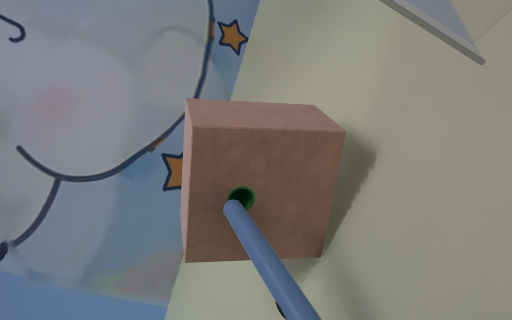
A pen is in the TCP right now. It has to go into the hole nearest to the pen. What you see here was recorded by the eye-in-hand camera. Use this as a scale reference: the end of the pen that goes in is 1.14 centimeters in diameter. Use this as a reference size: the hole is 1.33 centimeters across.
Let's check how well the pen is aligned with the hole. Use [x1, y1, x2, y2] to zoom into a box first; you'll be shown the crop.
[170, 150, 270, 250]
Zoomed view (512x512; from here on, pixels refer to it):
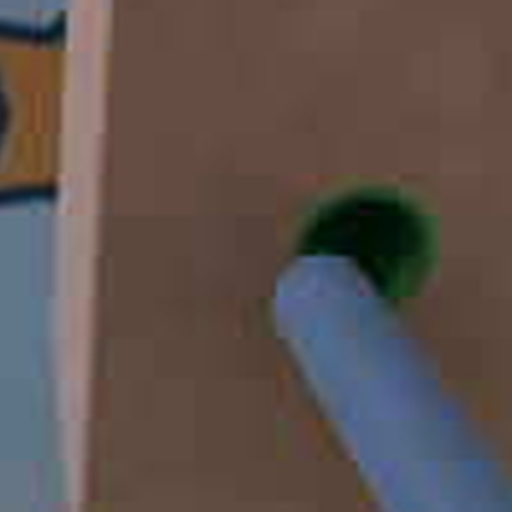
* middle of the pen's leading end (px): (309, 282)
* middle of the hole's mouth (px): (364, 252)
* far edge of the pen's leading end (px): (317, 311)
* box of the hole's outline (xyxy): [303, 197, 425, 306]
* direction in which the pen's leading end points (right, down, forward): [-0.45, -0.56, 0.69]
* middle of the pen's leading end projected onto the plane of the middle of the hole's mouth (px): (293, 235)

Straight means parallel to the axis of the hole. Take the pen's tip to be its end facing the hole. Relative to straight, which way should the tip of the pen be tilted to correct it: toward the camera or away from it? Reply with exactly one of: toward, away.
away

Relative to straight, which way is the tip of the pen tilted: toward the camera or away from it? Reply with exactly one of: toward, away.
toward

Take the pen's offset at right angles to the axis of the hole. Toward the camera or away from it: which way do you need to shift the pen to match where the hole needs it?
Away

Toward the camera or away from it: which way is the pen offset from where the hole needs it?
Toward
